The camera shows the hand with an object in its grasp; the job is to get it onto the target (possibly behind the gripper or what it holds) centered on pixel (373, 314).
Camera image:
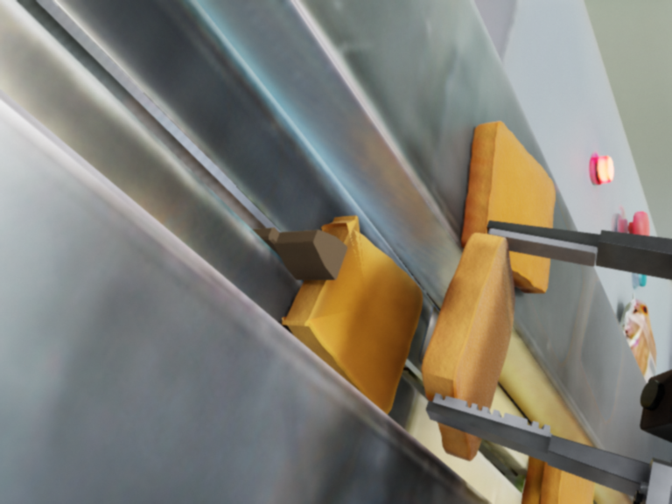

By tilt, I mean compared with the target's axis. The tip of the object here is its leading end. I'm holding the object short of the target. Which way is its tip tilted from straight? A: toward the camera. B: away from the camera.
A
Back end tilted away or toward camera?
away
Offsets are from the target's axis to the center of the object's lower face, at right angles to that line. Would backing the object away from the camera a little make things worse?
Yes
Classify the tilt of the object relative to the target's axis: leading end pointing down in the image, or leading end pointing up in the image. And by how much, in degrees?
Up, 11 deg
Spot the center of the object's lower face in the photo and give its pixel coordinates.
[460, 340]
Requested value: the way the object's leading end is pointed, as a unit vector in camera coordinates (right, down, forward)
[-0.89, -0.18, 0.42]
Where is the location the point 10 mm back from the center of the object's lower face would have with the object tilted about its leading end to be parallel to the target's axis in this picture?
[481, 341]
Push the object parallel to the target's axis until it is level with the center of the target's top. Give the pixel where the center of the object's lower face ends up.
[400, 337]
